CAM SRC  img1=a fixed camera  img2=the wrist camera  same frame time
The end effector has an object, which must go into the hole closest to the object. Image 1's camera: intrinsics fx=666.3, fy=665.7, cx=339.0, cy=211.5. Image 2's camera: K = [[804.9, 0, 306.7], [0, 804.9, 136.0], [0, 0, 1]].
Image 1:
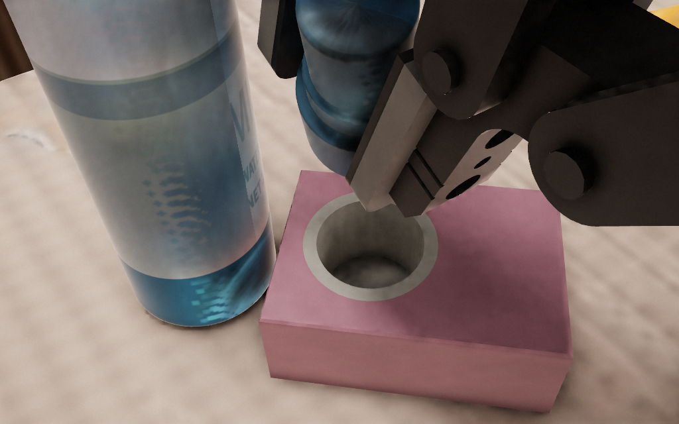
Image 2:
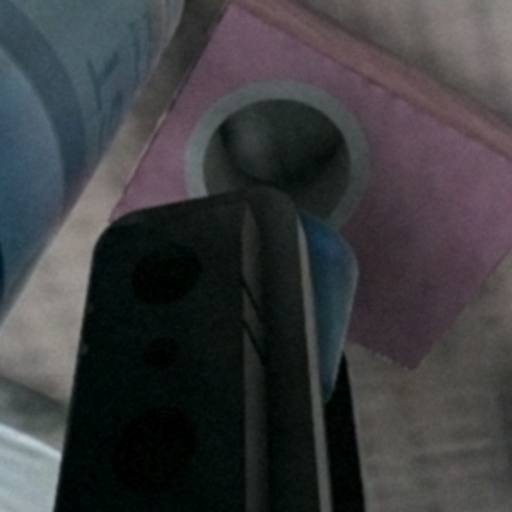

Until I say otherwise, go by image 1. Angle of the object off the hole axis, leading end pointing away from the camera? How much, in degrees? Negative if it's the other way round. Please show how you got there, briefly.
If it were straight, the object would be seen about 50° from end-on
It's seen about 25° from end-on
Its tail end leans 50 - 25 = 25° nearer to the camera, so its leading end points further from the camera
Final answer: 25
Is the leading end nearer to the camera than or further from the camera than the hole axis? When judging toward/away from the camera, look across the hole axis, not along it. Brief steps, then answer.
Image 1: leading end at (366, 121), hole at (370, 241)
Image 2: leading end at (267, 253), hole at (276, 170)
Let g be the gap along the axis, d the offset away from image 1's camera, and s the offset to the right in image 1
s ≈ -0.9 mm
In image 1 it looks 23.5 mm out along the axis: 0.64 g + 0.76 d = 23.5
In image 2 it looks 10.7 mm out along the axis: 0.45 g - 0.86 d + 0.24 s = 10.7
Solving: g = 31.9 mm, d = 4.0 mm
Final answer: Further
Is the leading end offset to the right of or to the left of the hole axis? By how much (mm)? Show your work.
Leading end at (366, 121), hole at (370, 241)
Gap along the axis ≈ 31.8 mm
Pushed straight in, it lands at (366, 228)
Its miss has a component of 4.1 px to the left
Scale that way ≈ 4.39 px/mm
Offset = 4.1 / 4.39 = 0.9 mm
Final answer: Left, 0.9 mm
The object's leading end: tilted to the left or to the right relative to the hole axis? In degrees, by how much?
Right, 2°
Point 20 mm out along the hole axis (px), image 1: (370, 178)
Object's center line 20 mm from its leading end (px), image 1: (362, 70)
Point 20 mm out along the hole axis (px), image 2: (268, 232)
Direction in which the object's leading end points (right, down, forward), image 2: [0.22, -0.72, 0.66]
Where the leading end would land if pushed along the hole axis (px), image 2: (280, 149)
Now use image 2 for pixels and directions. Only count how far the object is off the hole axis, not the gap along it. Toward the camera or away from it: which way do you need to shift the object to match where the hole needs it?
Away
